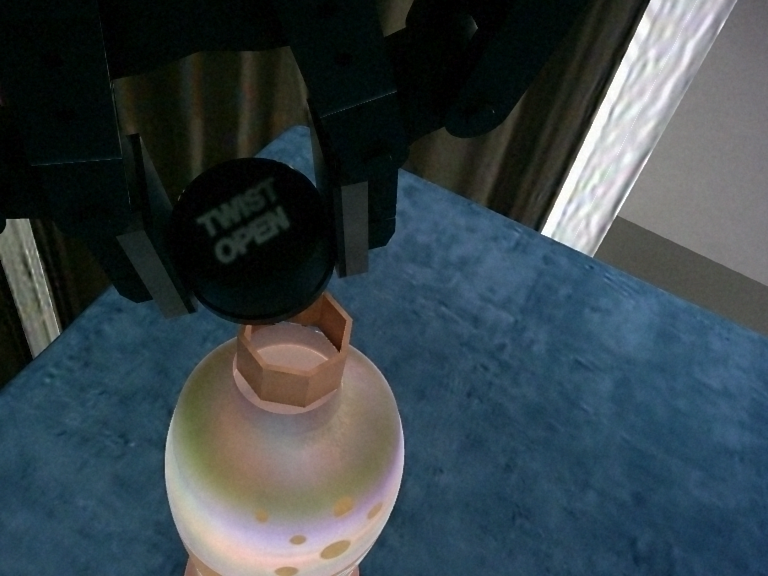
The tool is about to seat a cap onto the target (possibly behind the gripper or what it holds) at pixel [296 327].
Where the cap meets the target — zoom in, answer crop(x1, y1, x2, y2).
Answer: crop(110, 140, 400, 430)
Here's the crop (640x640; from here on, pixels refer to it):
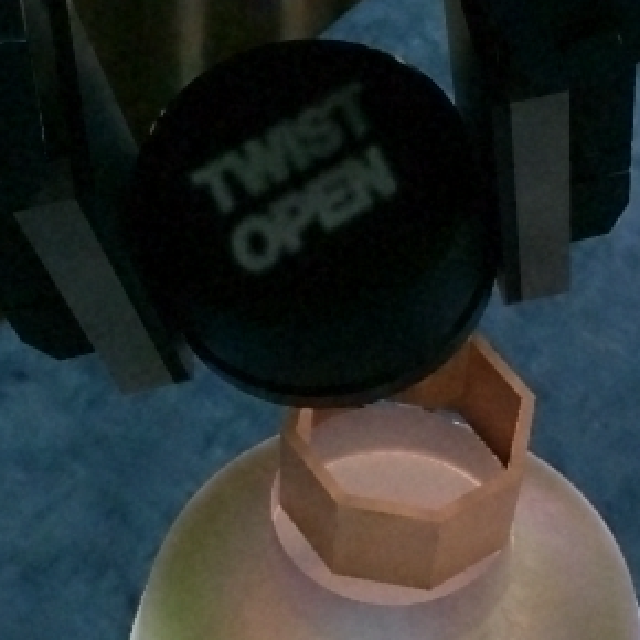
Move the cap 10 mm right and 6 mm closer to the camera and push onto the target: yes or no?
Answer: No. Tilt the cap's tail end 8.9° right and 13.8° farther from the camera, pivoting on its bottom. Then make that move, and guide it straight on.
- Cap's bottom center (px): (332, 259)
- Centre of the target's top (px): (411, 413)
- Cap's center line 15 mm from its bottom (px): (310, 180)
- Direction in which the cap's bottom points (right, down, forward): [-0.01, 0.44, 0.90]
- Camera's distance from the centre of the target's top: 17.8 cm
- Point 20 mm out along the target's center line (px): (427, 291)
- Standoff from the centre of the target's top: 17 mm
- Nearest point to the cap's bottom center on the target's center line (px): (425, 311)
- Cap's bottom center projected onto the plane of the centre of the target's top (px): (326, 363)
